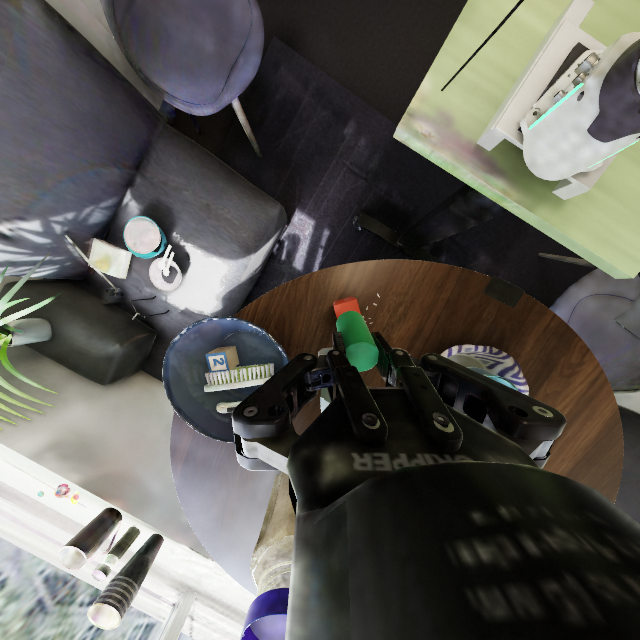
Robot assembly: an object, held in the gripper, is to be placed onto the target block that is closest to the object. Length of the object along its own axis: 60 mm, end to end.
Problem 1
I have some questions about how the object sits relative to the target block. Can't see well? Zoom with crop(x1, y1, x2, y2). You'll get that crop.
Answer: crop(300, 280, 400, 380)
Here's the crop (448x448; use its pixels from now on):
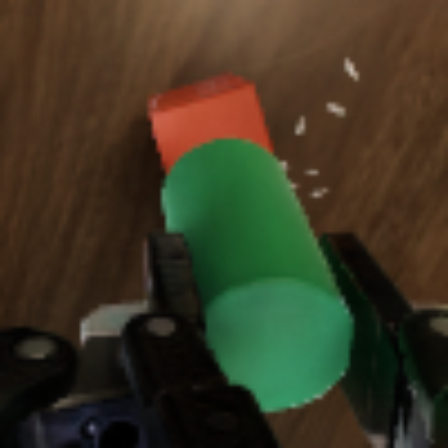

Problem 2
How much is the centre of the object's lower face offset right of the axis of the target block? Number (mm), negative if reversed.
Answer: -0.5

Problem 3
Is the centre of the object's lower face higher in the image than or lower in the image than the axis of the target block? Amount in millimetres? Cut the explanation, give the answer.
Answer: Lower, 5.8 mm

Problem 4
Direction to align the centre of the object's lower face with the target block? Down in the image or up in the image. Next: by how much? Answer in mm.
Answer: Up, 5.8 mm

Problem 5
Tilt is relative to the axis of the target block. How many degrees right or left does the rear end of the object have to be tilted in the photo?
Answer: 3° left.

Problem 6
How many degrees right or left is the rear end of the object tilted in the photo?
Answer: 3° right.

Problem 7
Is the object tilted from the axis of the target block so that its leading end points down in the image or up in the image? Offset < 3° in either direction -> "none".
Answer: Up

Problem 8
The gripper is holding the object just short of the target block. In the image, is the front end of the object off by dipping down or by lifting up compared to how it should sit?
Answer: up
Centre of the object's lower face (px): x=224, y=192
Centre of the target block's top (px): x=216, y=150
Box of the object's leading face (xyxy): [162, 136, 286, 244]
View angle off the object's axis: 29°
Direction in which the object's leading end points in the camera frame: [0.00, -0.45, 0.89]
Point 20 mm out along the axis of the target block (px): x=223, y=162

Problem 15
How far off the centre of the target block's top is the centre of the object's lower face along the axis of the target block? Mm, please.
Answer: Can't tell exactly from nearly end-on: about 13 to 37 mm. A side view would settle it.
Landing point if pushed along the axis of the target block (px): x=213, y=172
